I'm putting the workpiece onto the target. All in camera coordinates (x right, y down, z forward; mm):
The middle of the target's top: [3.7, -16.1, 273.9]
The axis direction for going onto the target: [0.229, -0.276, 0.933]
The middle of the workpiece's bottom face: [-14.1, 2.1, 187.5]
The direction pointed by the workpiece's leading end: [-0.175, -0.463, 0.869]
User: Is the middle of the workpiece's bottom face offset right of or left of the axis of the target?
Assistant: right

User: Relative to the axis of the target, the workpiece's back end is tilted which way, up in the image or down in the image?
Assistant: down

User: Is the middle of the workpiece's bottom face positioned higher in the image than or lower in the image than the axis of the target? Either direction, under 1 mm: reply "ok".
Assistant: higher

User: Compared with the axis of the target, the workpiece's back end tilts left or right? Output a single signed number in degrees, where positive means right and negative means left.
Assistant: 23
